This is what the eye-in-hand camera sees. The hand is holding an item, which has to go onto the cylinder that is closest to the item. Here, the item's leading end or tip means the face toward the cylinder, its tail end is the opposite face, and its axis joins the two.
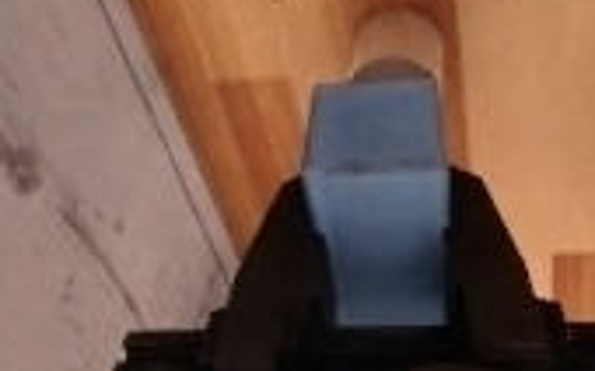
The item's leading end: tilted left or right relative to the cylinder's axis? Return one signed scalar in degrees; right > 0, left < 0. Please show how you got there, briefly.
Leading end at [384, 176]
20 mm back along its center line: [384, 238]
If it were straight, that would be at [377, 235]
The difference has a component of 7.2 px right
At about 4.44 px/mm, that's 7.2 / 4.44 = 1.6 mm
Its tail end leans asin(1.6 / 20) = 5° that way, so its leading end points left
So: -5
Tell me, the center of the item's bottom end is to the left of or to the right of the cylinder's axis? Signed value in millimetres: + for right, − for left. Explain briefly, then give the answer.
Leading end at [384, 176], cylinder at [394, 98]
Gap along the axis ≈ 34.7 mm
Pushed straight on, it lands at [393, 97]
Its miss has a component of 0.9 px left
Scale that way ≈ 3.38 px/mm
Offset = 0.9 / 3.38 = 0.3 mm
So: -0.3
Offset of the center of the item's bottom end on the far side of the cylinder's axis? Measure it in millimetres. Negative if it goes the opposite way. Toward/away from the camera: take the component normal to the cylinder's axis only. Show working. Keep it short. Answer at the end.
Leading end at [384, 176], cylinder at [394, 98]
Gap along the axis ≈ 34.7 mm
Pushed straight on, it lands at [393, 97]
Its miss has a component of 0.4 px to the near side
Scale that way ≈ 2.77 px/mm
Offset = 0.4 / 2.77 = 0.1 mm
So: -0.1
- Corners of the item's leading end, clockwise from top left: [312, 81], [438, 74], [441, 251], [342, 254]
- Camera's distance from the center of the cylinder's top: 18.3 cm
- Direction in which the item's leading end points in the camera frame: [0.04, -0.62, 0.78]
